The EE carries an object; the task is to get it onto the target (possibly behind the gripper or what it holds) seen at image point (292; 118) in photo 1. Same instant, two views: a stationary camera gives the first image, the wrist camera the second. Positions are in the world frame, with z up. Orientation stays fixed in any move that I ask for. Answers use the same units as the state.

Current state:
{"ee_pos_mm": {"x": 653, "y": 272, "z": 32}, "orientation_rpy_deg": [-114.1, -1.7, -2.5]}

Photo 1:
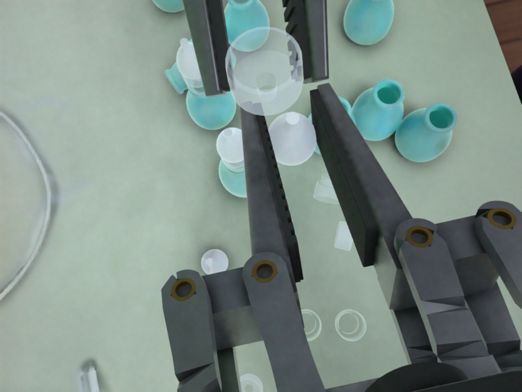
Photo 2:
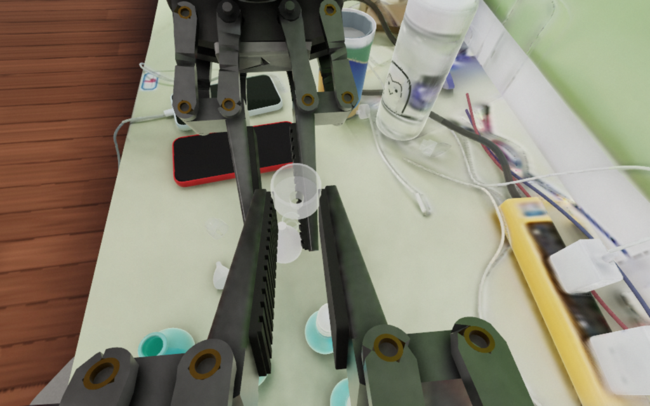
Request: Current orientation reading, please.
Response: [-114.1, -1.7, -2.5]
